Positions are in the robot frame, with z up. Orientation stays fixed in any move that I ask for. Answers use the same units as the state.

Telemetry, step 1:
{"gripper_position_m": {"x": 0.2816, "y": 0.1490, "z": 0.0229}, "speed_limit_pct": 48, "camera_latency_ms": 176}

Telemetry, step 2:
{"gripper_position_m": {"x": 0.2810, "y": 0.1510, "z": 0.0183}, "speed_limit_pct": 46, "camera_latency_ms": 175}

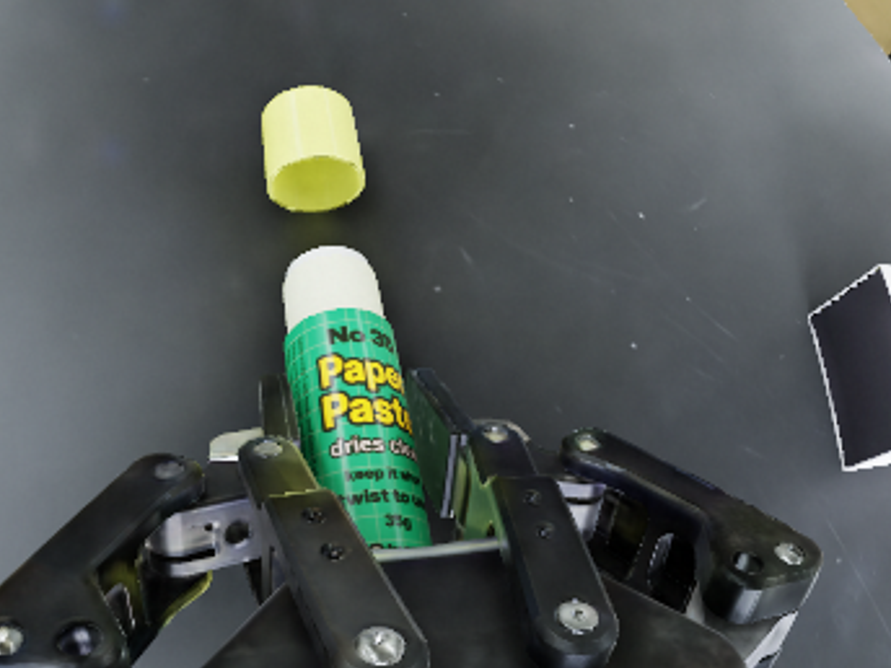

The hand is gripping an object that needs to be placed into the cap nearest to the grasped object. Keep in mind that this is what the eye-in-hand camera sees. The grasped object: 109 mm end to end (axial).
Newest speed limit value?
46%
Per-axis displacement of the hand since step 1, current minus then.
{"x": -0.0006, "y": 0.0020, "z": -0.0046}
